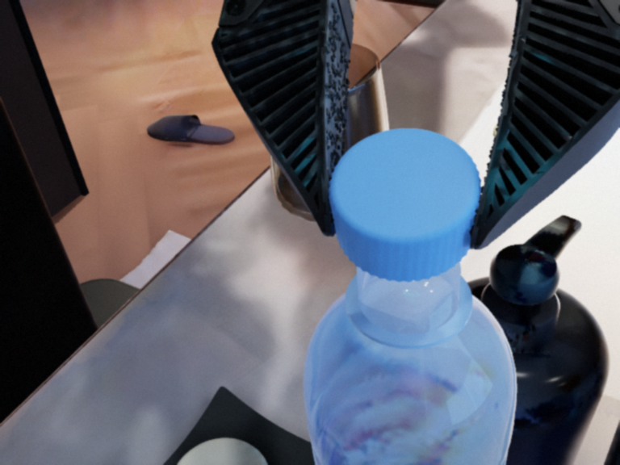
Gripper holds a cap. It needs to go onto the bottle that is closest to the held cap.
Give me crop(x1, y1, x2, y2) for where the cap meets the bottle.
crop(200, 80, 550, 430)
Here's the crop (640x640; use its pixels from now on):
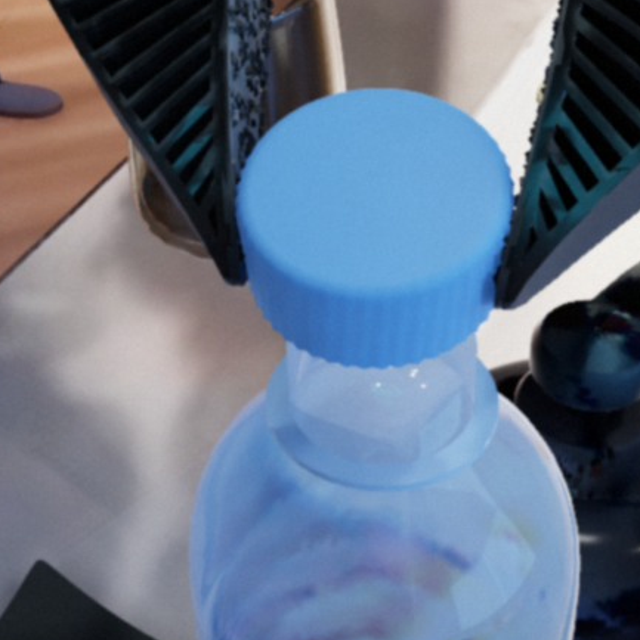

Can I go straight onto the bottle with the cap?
No. Swing the cap's top 14.5° away from the viewer, pivoting on its bottom. Move the cap 1 mm to the right and 9 mm away from the viewer. Then slide it straight on.

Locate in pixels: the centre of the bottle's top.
(380, 342)

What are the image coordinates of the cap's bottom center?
(375, 259)

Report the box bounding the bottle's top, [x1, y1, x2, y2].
[286, 281, 478, 410]

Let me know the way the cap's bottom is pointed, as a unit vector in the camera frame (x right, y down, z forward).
[0.14, 0.58, 0.80]

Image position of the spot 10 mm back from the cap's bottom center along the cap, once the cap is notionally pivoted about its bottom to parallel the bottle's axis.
(375, 190)
